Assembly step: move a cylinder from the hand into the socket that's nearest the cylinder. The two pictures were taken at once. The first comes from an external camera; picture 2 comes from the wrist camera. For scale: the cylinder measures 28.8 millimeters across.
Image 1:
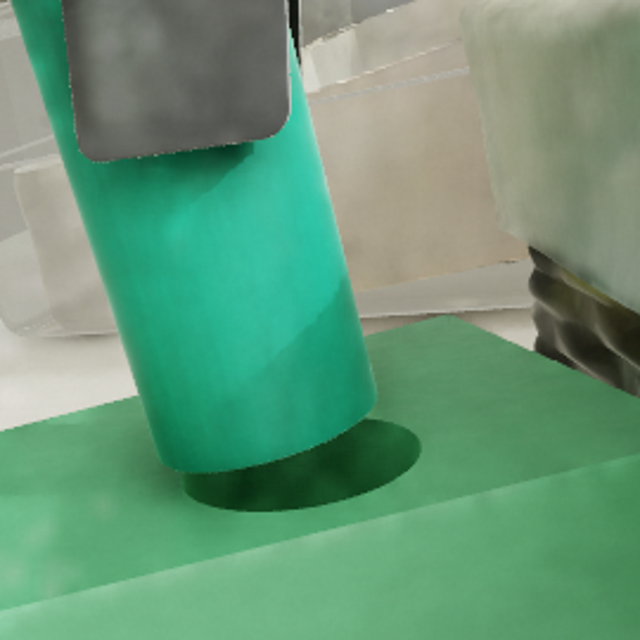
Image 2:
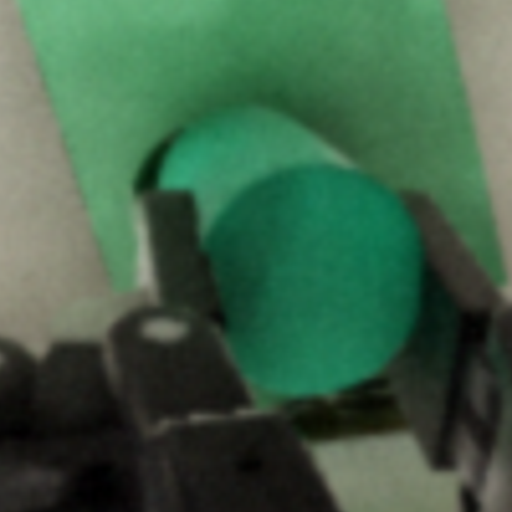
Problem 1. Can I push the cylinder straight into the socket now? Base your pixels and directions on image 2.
Not yet. Tilt the cylinder's tail end 4° left and 6° away from the camera, pivoting on its leading end. Move the cylinder 4.6 mm left and 2.2 mm away from the camera. Then push it straight in.
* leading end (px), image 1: (265, 427)
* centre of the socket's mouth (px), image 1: (296, 461)
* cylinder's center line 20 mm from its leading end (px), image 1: (223, 280)
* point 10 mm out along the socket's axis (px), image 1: (286, 387)
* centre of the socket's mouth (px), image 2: (218, 204)
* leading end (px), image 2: (243, 191)
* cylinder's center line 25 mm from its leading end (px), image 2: (267, 222)
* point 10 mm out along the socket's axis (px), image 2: (224, 223)
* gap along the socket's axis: 3.9 mm
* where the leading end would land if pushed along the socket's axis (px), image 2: (240, 184)
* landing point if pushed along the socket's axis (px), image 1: (269, 454)

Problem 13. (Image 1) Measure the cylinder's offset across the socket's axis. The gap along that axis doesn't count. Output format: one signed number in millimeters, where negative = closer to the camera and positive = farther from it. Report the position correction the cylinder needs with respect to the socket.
-3.9

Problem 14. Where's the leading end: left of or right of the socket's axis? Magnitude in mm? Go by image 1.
3.3 mm left

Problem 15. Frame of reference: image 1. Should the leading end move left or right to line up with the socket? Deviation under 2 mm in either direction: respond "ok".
right
